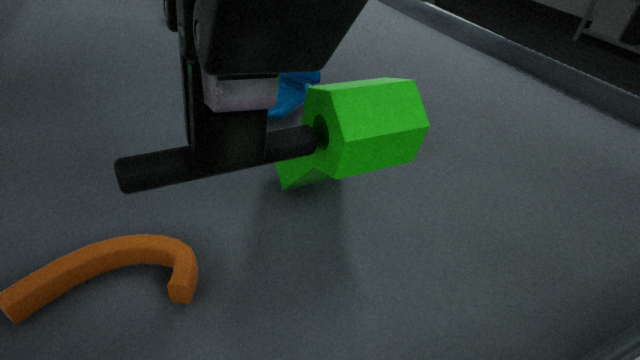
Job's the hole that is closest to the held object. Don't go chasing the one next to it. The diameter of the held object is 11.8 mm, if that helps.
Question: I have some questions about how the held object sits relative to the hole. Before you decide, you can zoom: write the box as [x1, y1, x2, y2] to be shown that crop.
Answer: [250, 80, 350, 180]
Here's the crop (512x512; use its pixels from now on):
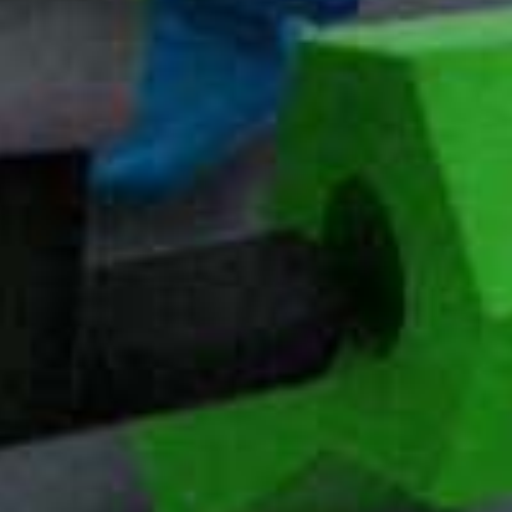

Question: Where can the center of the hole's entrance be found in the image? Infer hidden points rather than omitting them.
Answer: (361,268)

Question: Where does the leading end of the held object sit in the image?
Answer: (318,300)

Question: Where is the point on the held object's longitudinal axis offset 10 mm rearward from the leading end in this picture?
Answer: (195,324)

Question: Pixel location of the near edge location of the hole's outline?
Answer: (402,260)

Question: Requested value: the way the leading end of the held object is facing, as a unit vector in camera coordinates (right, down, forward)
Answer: [0.89, -0.22, 0.40]

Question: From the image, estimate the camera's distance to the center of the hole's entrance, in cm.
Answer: 14.6 cm

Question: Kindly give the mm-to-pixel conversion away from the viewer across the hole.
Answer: 5.6

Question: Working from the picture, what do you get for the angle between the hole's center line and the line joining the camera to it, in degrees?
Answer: 65

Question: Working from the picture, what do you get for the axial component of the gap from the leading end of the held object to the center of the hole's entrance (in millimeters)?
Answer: 3.3

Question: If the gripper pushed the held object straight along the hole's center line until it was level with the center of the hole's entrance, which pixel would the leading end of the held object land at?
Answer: (358,293)

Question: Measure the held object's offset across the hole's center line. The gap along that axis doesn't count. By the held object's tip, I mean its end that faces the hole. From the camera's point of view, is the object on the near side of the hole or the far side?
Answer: The far side.

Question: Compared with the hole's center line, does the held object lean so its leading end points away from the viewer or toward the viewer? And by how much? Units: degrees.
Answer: 0°
